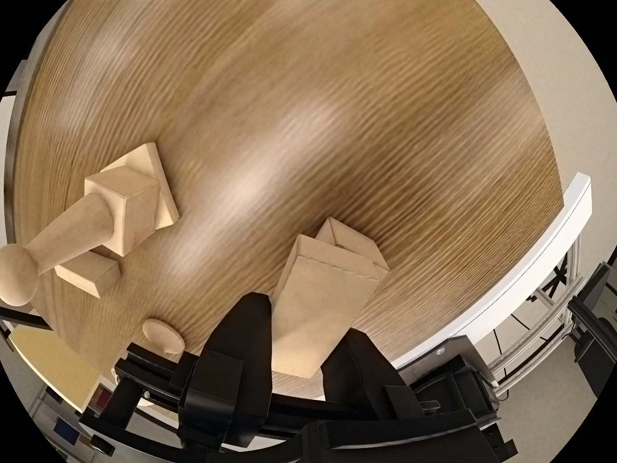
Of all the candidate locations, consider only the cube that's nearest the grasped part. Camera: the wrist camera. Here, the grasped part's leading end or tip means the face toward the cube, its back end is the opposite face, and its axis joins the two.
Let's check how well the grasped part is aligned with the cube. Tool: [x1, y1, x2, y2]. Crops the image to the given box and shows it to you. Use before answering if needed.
[180, 153, 490, 463]
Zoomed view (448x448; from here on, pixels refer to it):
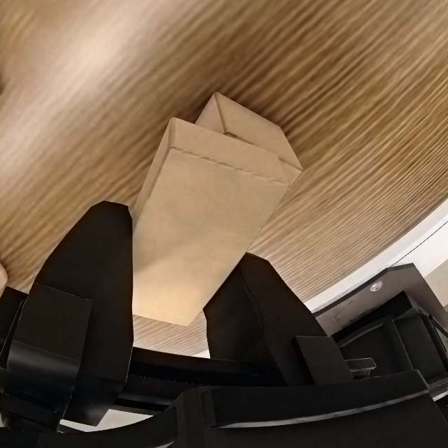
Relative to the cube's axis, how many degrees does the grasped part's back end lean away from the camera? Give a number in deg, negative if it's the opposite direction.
-0.6
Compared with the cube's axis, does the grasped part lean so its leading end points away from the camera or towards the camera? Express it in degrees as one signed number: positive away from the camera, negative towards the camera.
+0.6
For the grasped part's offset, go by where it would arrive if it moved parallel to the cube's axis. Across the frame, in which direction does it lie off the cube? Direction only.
left
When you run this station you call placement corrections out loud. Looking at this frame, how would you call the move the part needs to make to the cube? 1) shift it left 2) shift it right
2
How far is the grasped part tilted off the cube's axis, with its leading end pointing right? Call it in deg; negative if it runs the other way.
-0.7
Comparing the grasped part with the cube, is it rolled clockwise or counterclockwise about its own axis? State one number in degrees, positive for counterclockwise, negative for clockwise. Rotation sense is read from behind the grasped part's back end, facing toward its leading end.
+7.2
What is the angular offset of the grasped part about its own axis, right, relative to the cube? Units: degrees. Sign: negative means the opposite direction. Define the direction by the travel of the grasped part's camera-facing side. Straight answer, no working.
-7.2
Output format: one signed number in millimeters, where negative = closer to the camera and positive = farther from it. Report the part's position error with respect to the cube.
1.9
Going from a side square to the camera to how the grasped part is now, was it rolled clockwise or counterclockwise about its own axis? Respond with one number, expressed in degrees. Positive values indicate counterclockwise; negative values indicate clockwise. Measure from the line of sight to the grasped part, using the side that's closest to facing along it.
-21.7
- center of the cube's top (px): (240, 189)
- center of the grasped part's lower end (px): (181, 224)
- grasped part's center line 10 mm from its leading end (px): (181, 250)
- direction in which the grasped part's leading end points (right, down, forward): [-0.02, -0.40, 0.92]
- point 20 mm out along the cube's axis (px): (250, 236)
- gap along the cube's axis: 0.0104 m
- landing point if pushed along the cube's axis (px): (181, 201)
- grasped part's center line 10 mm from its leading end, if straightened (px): (180, 250)
